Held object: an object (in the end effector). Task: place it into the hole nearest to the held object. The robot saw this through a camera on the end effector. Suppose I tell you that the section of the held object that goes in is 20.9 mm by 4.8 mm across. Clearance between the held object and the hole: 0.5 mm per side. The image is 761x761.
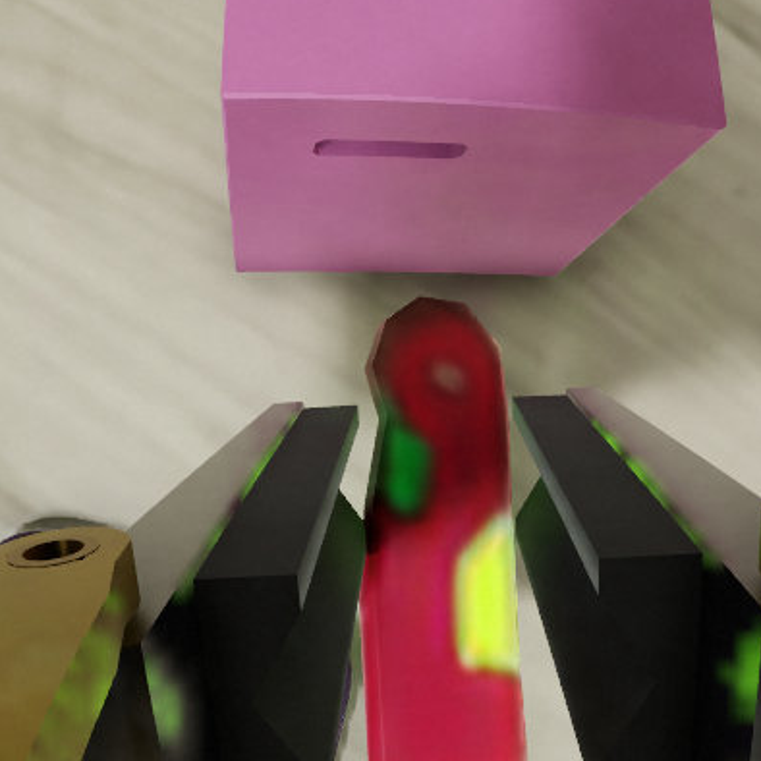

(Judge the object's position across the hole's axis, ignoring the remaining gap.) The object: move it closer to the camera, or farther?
Closer

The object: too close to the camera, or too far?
Too far

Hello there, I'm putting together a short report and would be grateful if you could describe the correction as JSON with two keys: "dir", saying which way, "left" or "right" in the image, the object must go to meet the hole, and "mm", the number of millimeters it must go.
{"dir": "left", "mm": 6}

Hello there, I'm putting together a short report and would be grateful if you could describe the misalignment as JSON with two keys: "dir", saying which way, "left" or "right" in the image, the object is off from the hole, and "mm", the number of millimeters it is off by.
{"dir": "right", "mm": 6}

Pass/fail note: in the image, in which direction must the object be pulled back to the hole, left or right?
Left
